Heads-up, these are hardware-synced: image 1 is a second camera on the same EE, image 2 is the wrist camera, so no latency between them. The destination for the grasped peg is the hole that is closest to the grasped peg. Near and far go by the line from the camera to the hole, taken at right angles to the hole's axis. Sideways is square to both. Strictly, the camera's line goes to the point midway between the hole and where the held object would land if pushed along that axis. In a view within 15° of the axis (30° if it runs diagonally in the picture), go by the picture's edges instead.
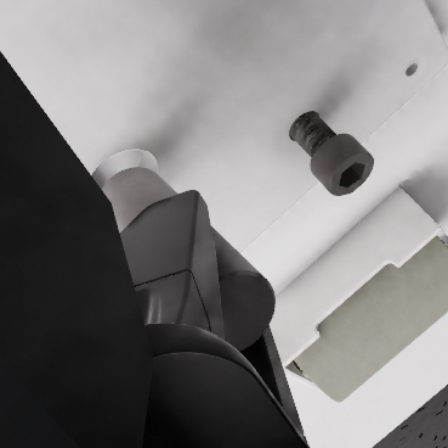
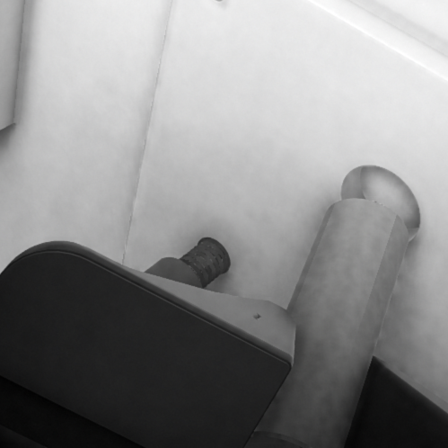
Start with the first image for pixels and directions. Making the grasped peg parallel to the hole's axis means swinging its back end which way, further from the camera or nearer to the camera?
Further

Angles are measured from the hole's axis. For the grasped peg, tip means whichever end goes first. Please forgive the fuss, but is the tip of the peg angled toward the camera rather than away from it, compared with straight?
No

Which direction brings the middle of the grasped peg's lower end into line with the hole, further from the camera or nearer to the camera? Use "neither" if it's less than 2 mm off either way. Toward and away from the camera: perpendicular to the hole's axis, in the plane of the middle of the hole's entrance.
neither

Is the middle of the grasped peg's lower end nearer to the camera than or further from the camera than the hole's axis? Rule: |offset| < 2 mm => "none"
none

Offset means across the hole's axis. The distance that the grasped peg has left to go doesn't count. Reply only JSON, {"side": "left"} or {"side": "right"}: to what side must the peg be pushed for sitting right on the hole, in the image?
{"side": "right"}

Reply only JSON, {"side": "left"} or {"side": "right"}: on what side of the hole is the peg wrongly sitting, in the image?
{"side": "left"}
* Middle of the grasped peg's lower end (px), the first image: (131, 201)
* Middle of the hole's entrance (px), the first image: (123, 180)
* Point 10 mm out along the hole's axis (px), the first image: (143, 210)
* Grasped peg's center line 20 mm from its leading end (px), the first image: (167, 240)
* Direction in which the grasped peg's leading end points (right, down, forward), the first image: [-0.39, -0.38, 0.84]
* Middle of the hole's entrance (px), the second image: (379, 207)
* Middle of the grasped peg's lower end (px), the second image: (366, 227)
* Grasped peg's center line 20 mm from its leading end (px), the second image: (336, 313)
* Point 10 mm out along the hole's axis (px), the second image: (351, 232)
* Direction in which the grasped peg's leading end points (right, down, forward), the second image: [0.25, -0.64, 0.73]
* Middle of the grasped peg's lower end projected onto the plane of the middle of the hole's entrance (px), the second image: (386, 209)
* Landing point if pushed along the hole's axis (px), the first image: (117, 179)
